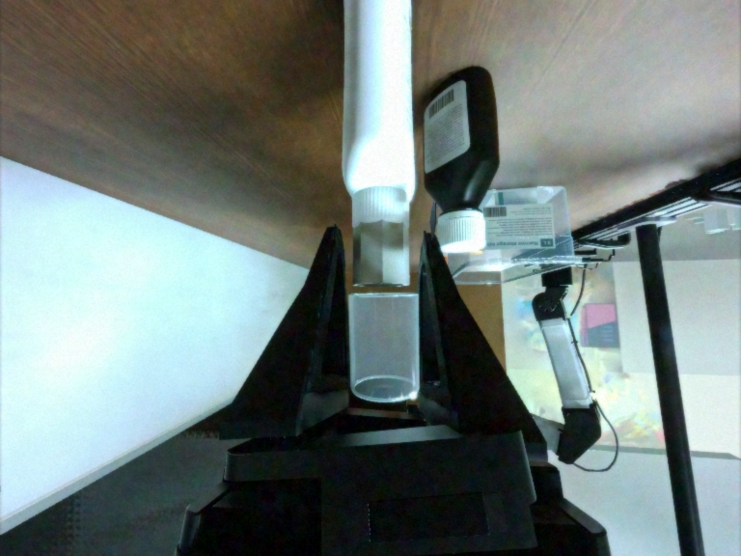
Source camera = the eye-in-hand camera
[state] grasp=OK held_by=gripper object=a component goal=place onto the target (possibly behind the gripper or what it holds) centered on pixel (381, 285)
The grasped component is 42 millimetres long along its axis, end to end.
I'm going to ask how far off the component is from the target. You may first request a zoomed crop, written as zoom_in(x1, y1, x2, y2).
zoom_in(270, 260, 460, 450)
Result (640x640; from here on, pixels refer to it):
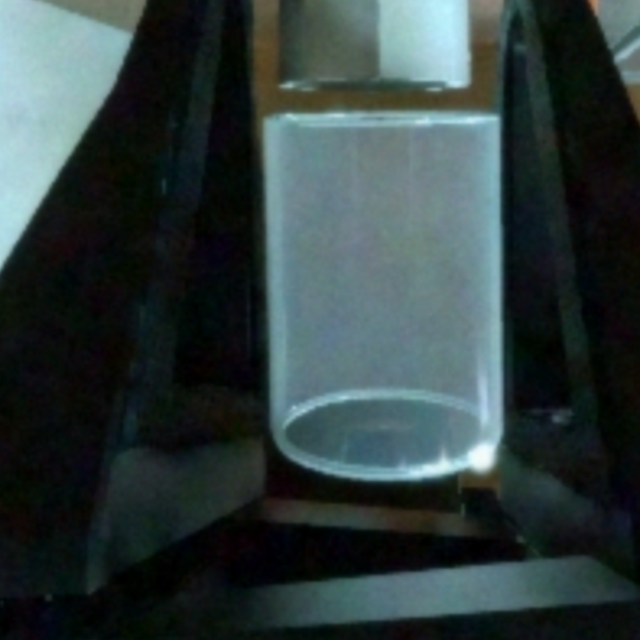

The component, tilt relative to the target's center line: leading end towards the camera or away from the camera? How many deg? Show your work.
Leading end at (380,114)
30 mm back along its center line: (384,343)
If it were straight, that would be at (382,347)
The difference has a component of 3.3 px away from the camera
At about 1.6 px/mm, that's 3.3 / 1.6 = 2.1 mm
Its back end leans asin(2.1 / 30) = 4° that way, so its leading end points towards the camera
So: towards, 4°
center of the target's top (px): (373,85)
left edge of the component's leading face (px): (264,116)
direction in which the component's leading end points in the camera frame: [-0.02, -1.00, 0.03]
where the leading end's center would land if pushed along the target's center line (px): (380,84)
